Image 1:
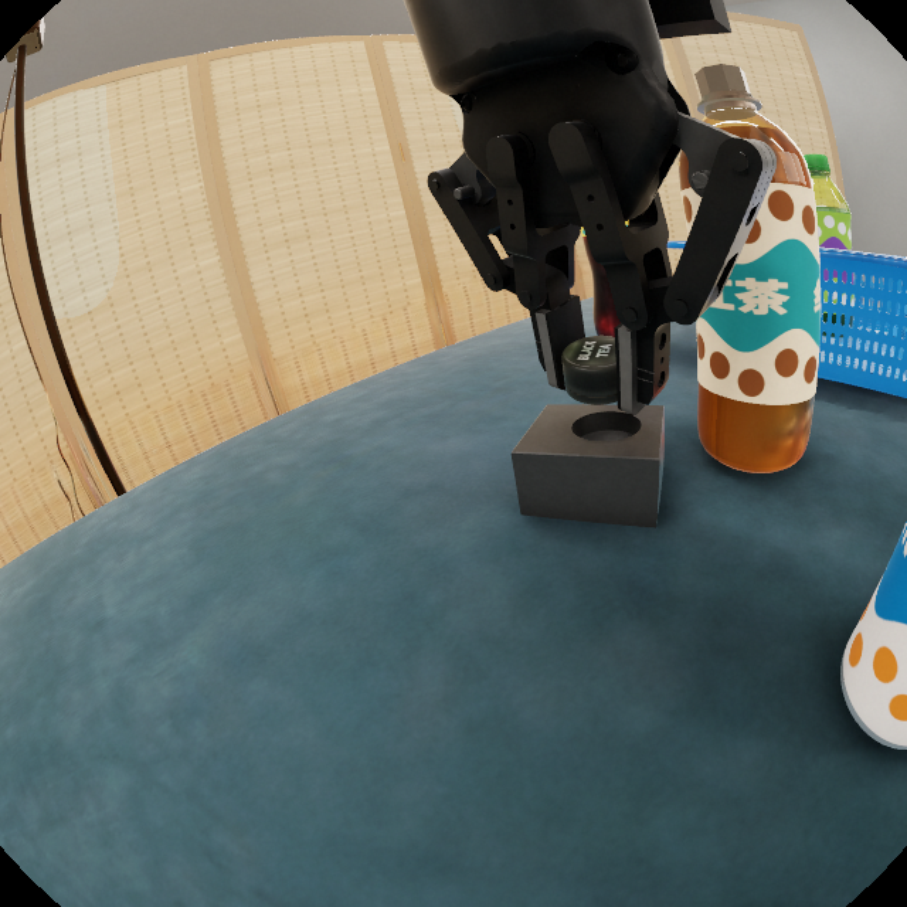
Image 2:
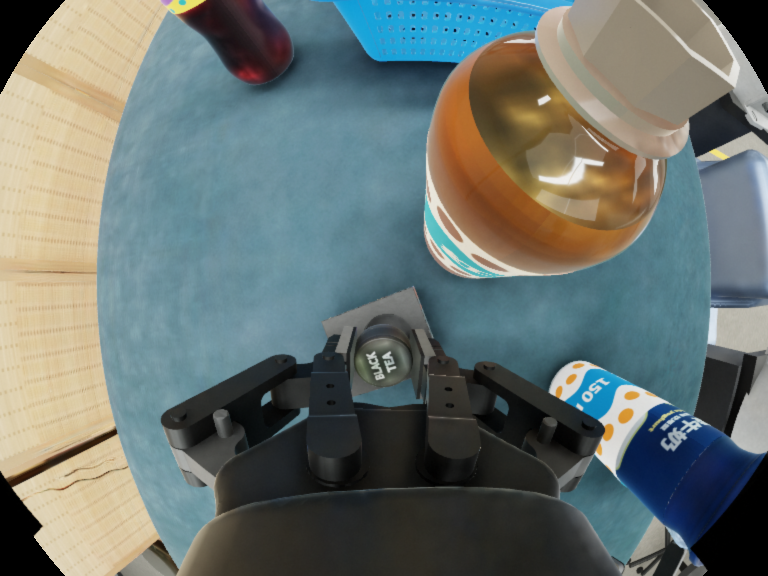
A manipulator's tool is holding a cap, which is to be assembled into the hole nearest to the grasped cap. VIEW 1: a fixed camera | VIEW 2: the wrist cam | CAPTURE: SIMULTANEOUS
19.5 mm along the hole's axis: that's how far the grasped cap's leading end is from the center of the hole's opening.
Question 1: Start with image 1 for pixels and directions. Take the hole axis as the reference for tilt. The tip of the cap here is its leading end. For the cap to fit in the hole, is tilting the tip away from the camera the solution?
No
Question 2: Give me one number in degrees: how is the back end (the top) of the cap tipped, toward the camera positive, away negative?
+14°
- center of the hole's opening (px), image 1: [606, 425]
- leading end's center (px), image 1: [600, 384]
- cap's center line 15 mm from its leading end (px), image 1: [597, 353]
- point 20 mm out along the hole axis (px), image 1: [603, 382]
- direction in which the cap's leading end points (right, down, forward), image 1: [0.28, 0.74, 0.61]
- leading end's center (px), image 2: [383, 349]
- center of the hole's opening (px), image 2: [387, 339]
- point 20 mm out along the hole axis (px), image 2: [383, 346]
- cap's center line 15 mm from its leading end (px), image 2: [383, 362]
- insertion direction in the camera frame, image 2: [0.12, -0.02, 0.99]
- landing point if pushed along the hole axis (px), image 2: [387, 342]
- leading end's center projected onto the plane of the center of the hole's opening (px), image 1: [603, 426]
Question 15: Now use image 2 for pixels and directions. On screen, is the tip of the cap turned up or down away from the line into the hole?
up
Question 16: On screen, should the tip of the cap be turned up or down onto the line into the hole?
down
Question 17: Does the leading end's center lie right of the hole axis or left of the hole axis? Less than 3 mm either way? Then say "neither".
neither
